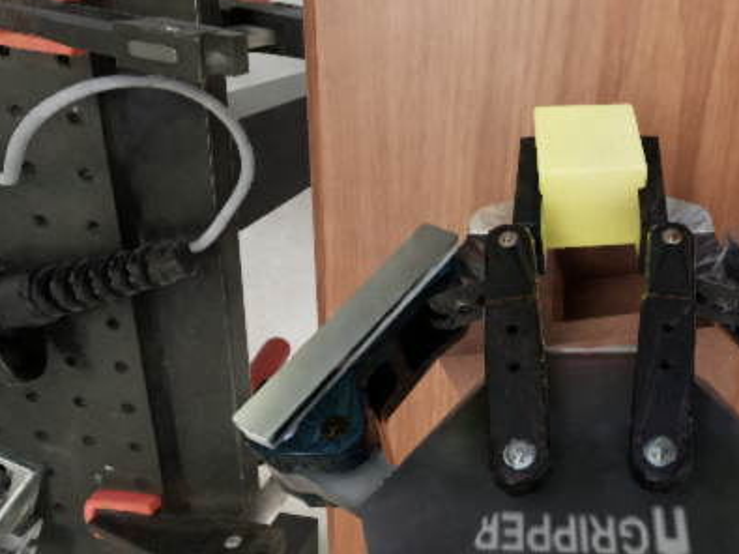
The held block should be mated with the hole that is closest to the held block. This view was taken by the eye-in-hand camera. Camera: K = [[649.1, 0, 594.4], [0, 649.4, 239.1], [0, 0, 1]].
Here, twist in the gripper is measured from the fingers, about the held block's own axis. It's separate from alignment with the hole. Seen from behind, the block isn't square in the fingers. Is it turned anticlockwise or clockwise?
anticlockwise
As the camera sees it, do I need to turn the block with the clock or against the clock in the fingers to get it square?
with
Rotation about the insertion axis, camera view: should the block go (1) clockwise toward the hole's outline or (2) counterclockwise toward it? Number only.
1
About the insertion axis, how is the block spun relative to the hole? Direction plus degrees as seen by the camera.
CCW 5°
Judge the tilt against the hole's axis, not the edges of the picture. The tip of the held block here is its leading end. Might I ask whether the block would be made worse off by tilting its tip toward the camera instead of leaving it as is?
No
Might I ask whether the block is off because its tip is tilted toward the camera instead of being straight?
No
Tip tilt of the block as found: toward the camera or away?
As found, the tip is tilted 4° away from the camera.
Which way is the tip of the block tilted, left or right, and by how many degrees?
Left, 11 degrees
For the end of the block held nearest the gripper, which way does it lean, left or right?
right
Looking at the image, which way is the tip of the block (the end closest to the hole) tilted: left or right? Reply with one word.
left
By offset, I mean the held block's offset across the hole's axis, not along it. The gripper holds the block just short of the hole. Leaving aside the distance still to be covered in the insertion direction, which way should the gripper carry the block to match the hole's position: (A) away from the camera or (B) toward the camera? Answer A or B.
B
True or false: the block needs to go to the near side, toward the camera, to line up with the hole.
True
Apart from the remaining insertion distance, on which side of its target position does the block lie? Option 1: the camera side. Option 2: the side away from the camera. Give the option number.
2
